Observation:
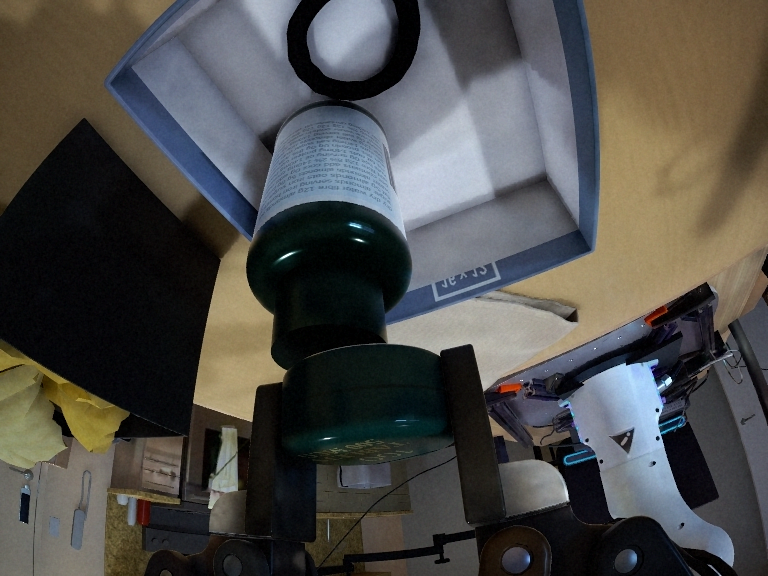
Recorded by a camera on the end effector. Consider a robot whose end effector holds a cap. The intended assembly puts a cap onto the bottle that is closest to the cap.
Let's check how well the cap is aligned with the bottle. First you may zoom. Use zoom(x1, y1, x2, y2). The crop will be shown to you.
zoom(170, 200, 530, 560)
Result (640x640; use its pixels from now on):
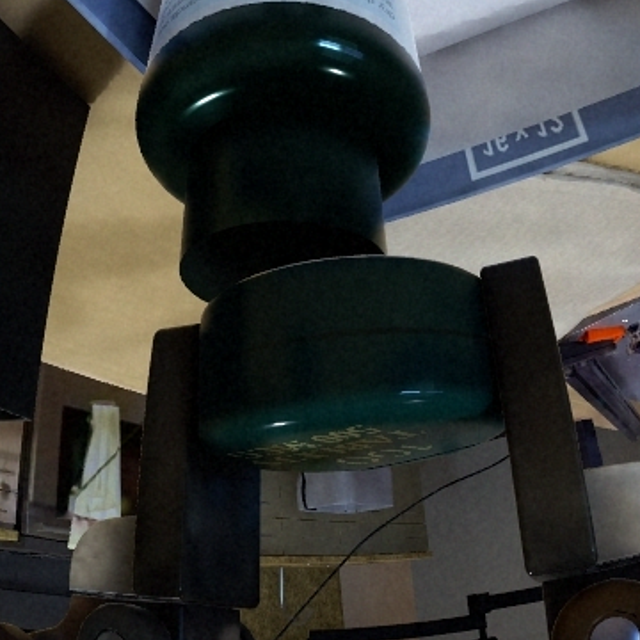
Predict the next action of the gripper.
Move the cap 9 mm left and 4 mm to the far side. Then guide it straight on.
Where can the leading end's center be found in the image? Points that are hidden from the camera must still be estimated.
(348, 320)
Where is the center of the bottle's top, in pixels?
(284, 276)
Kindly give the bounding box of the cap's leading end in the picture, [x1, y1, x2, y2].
[200, 252, 493, 364]
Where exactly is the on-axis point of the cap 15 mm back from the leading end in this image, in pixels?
(359, 428)
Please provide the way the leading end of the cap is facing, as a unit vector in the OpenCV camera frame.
[-0.11, -0.81, 0.58]
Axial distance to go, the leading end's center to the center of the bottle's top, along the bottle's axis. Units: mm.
9 mm
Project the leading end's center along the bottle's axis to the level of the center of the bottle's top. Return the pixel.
(343, 260)
